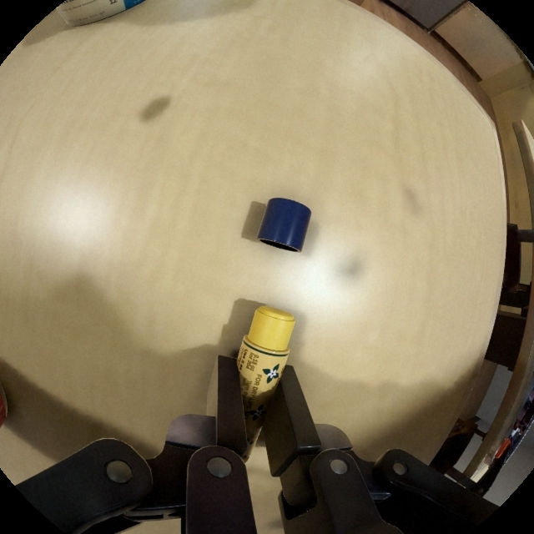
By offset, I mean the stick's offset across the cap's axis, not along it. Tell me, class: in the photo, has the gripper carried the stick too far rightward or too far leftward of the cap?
It has carried it too far rightward.
